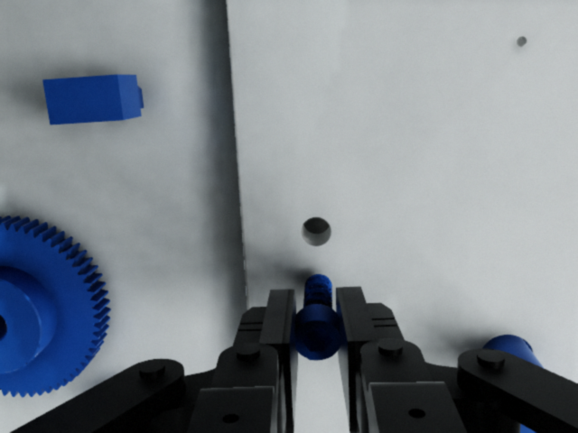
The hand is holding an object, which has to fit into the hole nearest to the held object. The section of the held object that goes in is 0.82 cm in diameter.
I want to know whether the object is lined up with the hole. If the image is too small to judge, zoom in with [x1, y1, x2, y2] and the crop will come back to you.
[210, 180, 430, 400]
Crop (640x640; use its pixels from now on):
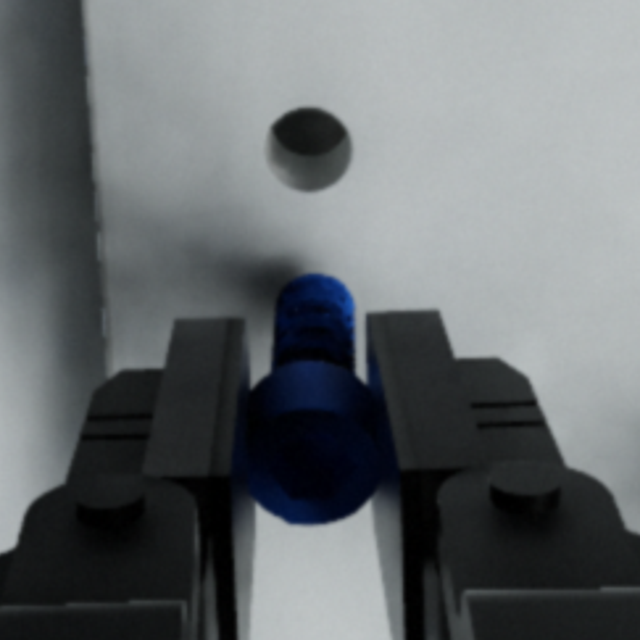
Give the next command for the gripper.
Swing the object's back end 10° towards the camera, pivoting on its leading end. Move the object 1.6 mm left and 15.9 mm towards the camera. Then slide it straight in.
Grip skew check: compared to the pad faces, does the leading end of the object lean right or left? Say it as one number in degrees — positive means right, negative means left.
3
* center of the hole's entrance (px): (307, 150)
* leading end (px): (314, 306)
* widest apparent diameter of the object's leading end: 80 px
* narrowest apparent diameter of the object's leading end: 68 px
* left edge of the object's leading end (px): (274, 304)
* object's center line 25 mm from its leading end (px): (311, 447)
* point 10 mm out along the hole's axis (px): (305, 176)
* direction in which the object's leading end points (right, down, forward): [0.06, -0.40, 0.91]
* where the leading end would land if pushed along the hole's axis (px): (315, 294)
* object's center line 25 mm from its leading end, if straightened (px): (310, 405)
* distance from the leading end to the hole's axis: 16.0 mm
